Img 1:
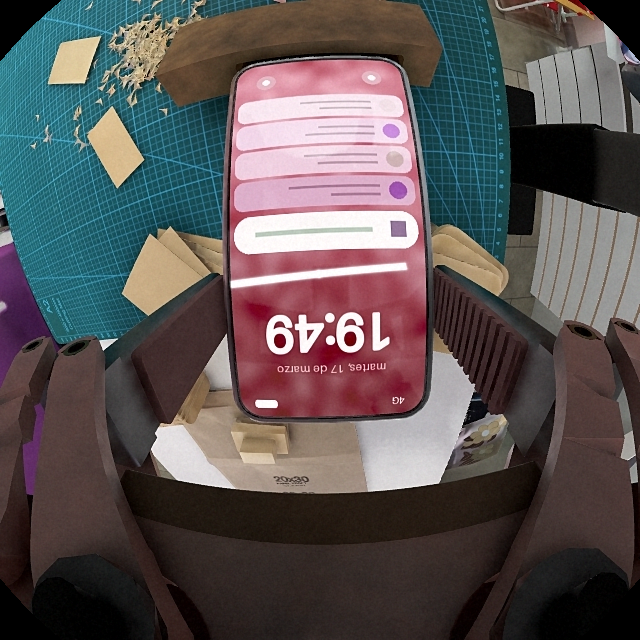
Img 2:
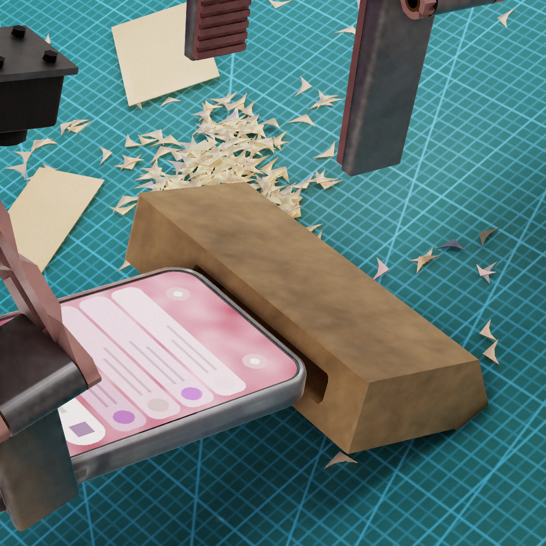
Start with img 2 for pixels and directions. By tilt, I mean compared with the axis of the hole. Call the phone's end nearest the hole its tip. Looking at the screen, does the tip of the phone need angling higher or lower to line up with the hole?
Lower

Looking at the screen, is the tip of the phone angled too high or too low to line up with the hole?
Too high

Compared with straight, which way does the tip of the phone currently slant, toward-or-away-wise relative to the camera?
Toward the camera

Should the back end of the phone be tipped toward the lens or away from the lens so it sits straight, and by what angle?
Toward the lens, 4°

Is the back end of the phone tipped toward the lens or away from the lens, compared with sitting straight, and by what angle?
Away from the lens, 4°

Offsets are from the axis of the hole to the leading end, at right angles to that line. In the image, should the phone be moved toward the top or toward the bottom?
Bottom

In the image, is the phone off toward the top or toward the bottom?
Top

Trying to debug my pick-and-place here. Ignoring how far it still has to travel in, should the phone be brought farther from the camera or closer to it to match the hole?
Farther

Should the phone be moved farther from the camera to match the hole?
Yes

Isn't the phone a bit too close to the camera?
Yes
